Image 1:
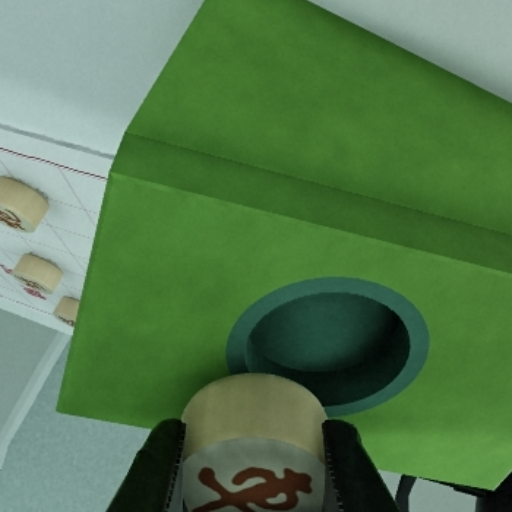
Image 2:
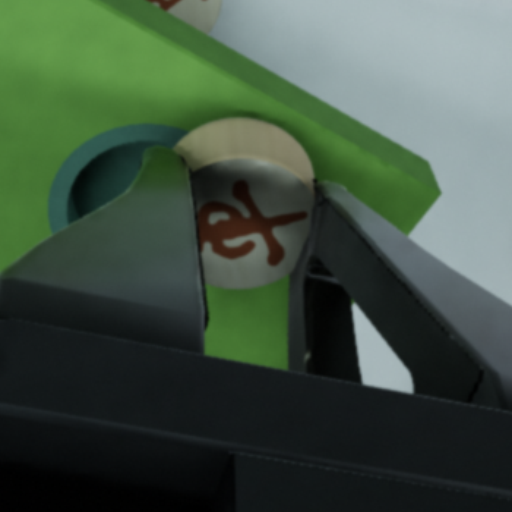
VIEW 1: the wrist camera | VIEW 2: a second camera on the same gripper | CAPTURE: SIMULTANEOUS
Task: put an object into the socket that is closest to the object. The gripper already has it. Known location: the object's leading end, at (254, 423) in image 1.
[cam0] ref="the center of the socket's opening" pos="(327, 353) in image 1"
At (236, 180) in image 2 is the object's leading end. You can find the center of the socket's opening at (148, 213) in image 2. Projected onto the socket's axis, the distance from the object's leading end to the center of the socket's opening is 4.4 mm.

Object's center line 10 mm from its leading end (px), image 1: (253, 478)
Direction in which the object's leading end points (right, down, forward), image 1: [0.01, -0.44, 0.90]
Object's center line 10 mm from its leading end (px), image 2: (239, 217)
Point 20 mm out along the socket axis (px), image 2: (142, 283)
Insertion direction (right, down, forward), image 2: [-0.05, -0.42, 0.91]
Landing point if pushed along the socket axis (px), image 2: (236, 167)
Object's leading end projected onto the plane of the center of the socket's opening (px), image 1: (254, 400)
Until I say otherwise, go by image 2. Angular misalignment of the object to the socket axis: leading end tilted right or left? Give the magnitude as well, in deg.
0 degrees
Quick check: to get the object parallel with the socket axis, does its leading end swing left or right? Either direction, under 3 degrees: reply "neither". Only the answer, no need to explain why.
neither
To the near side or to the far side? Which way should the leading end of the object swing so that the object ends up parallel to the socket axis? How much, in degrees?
5 degrees to the far side
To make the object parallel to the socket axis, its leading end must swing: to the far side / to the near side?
Far side
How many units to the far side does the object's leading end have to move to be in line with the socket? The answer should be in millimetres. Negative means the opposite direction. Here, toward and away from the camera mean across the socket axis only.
8.9
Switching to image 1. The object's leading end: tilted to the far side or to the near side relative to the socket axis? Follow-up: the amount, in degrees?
5 degrees to the far side
